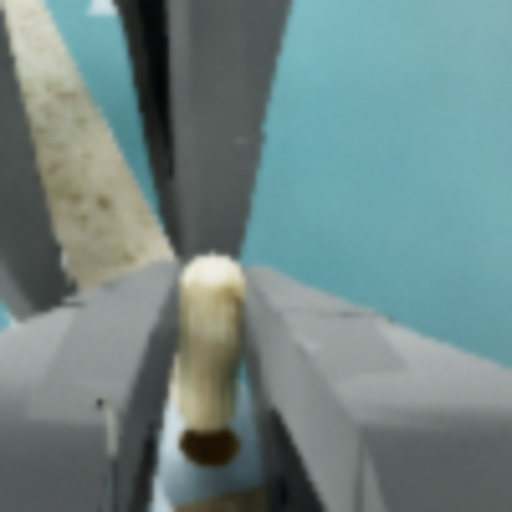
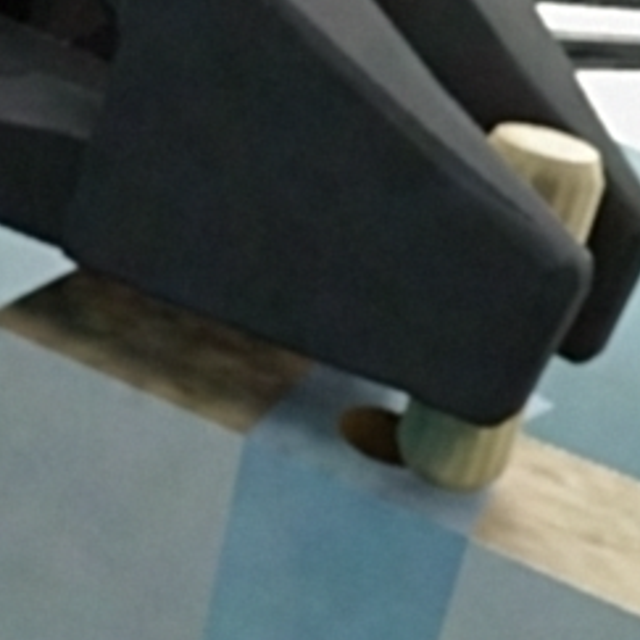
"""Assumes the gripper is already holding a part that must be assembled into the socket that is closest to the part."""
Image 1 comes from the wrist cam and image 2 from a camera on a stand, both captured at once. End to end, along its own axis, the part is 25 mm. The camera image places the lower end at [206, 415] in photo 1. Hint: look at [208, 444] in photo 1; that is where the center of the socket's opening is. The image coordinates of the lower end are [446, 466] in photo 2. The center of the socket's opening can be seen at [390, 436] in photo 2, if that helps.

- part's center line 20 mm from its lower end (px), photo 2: [525, 210]
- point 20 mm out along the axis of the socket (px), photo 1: [214, 327]
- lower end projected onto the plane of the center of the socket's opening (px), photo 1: [205, 416]
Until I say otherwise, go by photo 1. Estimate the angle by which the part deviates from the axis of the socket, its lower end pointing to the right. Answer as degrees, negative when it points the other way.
0
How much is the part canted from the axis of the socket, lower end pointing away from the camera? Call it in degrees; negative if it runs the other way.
1
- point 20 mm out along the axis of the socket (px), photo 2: [465, 189]
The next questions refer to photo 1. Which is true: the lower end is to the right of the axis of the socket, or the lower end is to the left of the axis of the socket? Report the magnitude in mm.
left, 1 mm
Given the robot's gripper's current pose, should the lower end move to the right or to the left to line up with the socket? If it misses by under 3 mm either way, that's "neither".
neither
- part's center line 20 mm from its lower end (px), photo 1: [212, 301]
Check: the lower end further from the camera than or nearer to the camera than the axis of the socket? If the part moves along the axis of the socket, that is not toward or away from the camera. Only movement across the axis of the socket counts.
further
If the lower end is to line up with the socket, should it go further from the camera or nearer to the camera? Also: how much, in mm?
nearer, 5 mm
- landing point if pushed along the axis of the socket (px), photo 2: [445, 470]
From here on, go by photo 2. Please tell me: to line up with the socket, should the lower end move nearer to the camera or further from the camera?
further
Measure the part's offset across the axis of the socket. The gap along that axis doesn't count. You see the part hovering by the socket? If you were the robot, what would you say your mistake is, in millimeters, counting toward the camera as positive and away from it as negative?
+2 mm
